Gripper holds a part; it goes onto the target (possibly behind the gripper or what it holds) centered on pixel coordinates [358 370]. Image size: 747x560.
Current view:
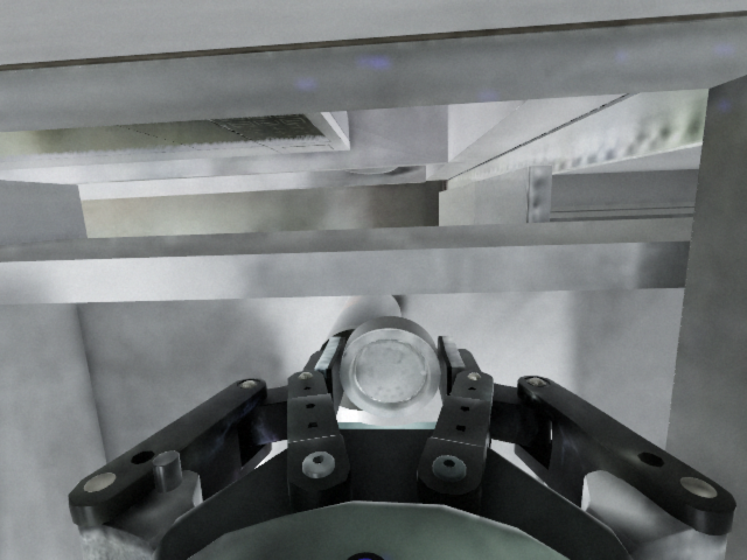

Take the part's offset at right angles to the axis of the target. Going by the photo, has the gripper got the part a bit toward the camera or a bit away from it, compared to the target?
A bit toward the camera, 11 mm.
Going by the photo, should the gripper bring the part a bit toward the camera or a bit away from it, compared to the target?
A bit away from the camera, 11 mm.
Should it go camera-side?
No.
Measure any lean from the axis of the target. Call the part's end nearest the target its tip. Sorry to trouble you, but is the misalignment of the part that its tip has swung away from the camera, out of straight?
No
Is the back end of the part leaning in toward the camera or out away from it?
away
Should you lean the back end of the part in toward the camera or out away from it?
toward
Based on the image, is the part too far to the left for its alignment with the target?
No
